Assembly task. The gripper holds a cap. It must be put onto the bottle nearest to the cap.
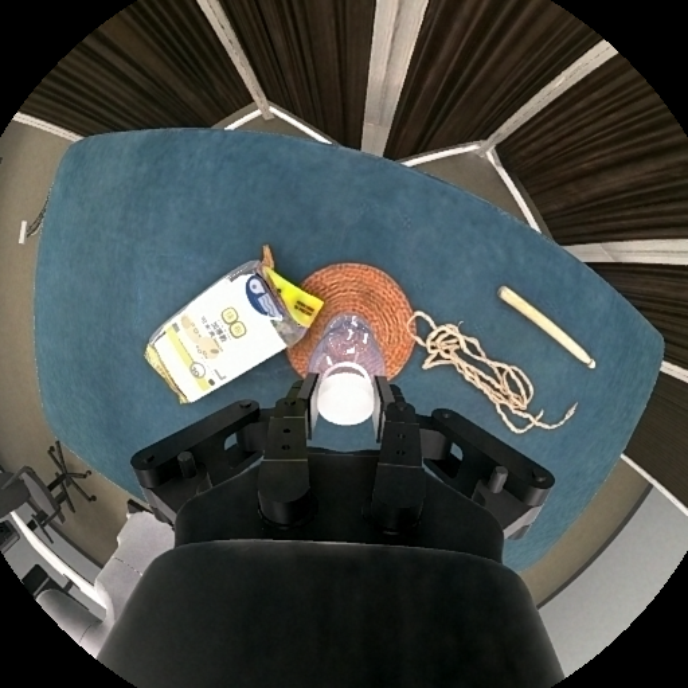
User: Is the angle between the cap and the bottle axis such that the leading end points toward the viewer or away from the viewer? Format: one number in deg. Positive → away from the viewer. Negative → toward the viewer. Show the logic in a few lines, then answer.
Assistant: Leading end at (346, 393)
10 mm back along its center line: (345, 406)
If it were straight, that would be at (345, 401)
The difference has a component of 5.9 px away from the viewer
At about 1.67 px/mm, that's 5.9 / 1.67 = 3.5 mm
Its back end leans asin(3.5 / 10) = 20° that way, so its leading end points toward the viewer
Answer: -20
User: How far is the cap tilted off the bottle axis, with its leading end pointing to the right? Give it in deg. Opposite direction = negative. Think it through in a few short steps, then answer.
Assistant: Leading end at (346, 393)
10 mm back along its center line: (345, 406)
If it were straight, that would be at (345, 401)
The difference has a component of 0.1 px to the left
At about 1.87 px/mm, that's 0.1 / 1.87 = 0.1 mm
Its back end leans asin(0.1 / 10) = 1° that way, so its leading end points to the right
Answer: 1
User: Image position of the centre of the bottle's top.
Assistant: (345, 386)
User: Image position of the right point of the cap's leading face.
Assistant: (374, 394)
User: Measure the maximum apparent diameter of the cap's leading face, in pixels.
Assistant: 56 px
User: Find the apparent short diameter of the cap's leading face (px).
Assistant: 40 px
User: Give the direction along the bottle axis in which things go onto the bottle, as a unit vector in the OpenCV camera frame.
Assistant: [0.02, -0.23, 0.97]
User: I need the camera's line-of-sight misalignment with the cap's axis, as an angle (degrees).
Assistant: 44 deg
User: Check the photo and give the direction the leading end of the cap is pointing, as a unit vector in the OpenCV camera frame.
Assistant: [0.04, -0.56, 0.83]
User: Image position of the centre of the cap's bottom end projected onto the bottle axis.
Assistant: (345, 393)
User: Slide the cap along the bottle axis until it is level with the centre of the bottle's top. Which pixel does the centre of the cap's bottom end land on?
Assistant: (346, 386)
